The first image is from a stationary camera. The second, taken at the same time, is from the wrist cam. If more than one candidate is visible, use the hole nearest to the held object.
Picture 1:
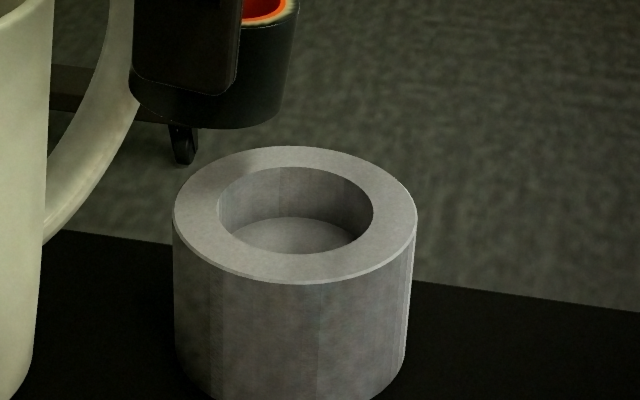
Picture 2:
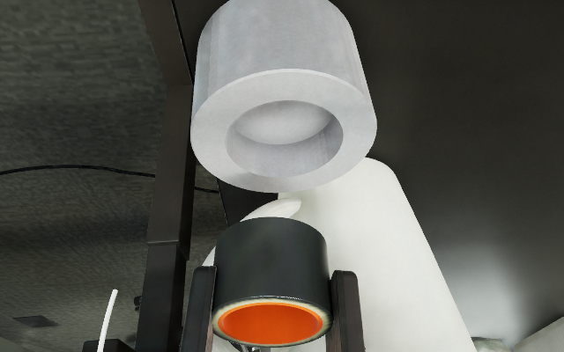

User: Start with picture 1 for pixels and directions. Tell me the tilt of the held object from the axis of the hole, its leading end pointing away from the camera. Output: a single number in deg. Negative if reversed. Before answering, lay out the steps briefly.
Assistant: If it were straight, the held object would be seen about 61° from end-on
It's seen about 63° from end-on
Its tail end leans 63 - 61 = 2° further from the camera, so its leading end points nearer to the camera
Final answer: -2
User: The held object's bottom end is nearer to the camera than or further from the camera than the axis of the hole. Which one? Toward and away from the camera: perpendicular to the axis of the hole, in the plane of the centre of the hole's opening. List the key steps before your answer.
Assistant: Picture 1: leading end at (205, 91), hole at (295, 208)
Picture 2: leading end at (271, 249), hole at (284, 143)
Let g be the gap along the axis, d the offset away from picture 1's camera, and s the offset to the right in picture 1
s ≈ -21.3 mm
In picture 1 it looks 26.4 mm out along the axis: 0.83 g + 0.56 d + 0.02 s = 26.4
In picture 2 it looks -7.3 mm across the axis (right is positive): -0.99 d - 0.17 s = -7.3
Solving: g = 24.9 mm, d = 11.0 mm
Final answer: Further
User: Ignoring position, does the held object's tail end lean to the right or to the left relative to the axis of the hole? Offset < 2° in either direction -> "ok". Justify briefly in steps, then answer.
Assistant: Leading end at (205, 91)
10 mm back along its center line: (211, 52)
If it were straight, that would be at (205, 53)
The difference has a component of 5.8 px to the right
At about 4.39 px/mm, that's 5.8 / 4.39 = 1.3 mm
Its tail end leans asin(1.3 / 10) = 7° that way, so its leading end points to the left
Final answer: Right
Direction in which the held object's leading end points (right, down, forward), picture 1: [-0.17, 0.84, 0.52]
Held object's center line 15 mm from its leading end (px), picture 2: (270, 292)
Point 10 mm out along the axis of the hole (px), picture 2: (286, 168)
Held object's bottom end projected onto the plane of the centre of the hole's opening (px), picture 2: (267, 185)
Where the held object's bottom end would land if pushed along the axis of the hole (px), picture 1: (206, 181)
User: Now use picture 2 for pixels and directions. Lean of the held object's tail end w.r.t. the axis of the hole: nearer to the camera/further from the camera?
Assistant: Nearer
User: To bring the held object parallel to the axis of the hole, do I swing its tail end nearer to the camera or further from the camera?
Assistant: Further
